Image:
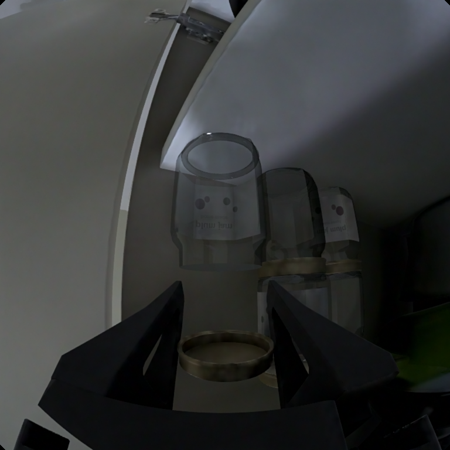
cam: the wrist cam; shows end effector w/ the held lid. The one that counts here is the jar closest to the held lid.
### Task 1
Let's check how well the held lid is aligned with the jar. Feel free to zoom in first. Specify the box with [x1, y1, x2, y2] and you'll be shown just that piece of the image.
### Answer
[150, 230, 300, 380]
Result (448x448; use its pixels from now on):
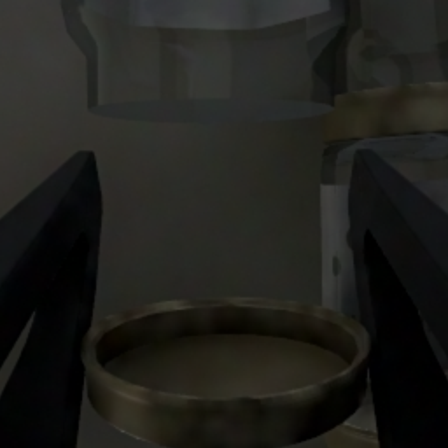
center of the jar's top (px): [211, 113]
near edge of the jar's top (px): [209, 99]
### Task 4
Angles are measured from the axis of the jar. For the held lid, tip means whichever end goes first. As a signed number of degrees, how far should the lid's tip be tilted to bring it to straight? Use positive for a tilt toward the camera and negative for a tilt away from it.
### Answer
-6.9°
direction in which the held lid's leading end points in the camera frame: [-0.01, -0.98, 0.18]
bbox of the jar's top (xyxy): [87, 99, 335, 123]
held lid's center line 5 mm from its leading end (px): [226, 364]
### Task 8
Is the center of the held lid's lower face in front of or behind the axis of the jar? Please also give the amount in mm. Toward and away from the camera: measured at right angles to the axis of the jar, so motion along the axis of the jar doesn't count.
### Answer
Hard to tell from this view: somewhere between 9 mm in front and 4 mm behind. A closer look or another angle would help.
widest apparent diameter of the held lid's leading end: 293 px
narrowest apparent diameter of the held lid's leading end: 104 px
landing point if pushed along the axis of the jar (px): [224, 113]
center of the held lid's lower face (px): [226, 337]
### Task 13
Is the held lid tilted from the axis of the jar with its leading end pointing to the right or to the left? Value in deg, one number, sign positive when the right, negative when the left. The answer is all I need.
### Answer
-0.1
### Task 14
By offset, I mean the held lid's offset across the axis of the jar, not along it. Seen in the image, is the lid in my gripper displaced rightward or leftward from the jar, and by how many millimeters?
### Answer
Rightward, 2 mm
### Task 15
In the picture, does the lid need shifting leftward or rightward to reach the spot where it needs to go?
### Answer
It needs shifting leftward.
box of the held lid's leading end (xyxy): [80, 296, 373, 400]
